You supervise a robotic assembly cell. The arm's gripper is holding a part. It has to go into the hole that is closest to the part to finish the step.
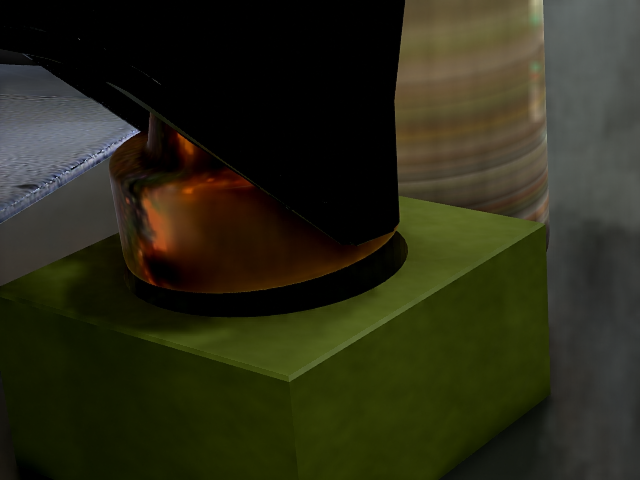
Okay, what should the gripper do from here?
Tilt the part's top 3 degrees to the right, pivoting on its bottom. Move the part 1 mm toward the viewer. Then slide it straight in.

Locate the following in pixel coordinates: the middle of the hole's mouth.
(265, 258)

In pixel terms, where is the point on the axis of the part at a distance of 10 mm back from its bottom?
(255, 190)

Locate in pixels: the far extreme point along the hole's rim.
(260, 210)

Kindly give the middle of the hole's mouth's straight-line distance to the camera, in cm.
32.3 cm

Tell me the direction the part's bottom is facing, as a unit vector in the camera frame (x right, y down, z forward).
[0.14, 0.92, 0.37]

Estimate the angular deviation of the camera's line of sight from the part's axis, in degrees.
69 degrees

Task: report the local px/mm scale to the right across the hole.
4.9

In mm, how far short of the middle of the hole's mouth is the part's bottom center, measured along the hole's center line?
5 mm

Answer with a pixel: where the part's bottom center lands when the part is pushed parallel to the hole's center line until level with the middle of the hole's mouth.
(264, 256)
